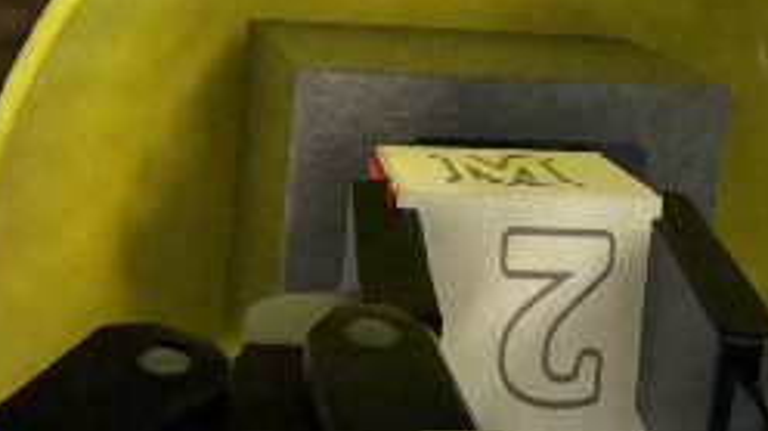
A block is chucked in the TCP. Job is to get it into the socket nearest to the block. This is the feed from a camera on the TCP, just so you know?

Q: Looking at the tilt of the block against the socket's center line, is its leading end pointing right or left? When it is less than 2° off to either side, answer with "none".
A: Right
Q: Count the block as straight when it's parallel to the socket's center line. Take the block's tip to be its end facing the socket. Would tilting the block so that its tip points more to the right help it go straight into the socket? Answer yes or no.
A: no
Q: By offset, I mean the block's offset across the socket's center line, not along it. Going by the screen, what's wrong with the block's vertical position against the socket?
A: It's high
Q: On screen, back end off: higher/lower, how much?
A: Higher, 8°
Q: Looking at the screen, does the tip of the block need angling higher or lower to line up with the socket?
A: Higher
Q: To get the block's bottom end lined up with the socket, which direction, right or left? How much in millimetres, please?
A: Right, 10.3 mm
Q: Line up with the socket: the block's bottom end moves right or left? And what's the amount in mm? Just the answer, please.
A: Right, 10.3 mm
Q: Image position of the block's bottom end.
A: (480, 257)
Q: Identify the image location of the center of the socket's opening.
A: (515, 258)
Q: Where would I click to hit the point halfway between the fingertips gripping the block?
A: (504, 262)
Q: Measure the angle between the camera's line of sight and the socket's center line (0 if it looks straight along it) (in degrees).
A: 30°
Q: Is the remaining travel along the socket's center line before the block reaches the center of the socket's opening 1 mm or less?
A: No
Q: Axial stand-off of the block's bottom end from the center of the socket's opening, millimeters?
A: 12.9 mm
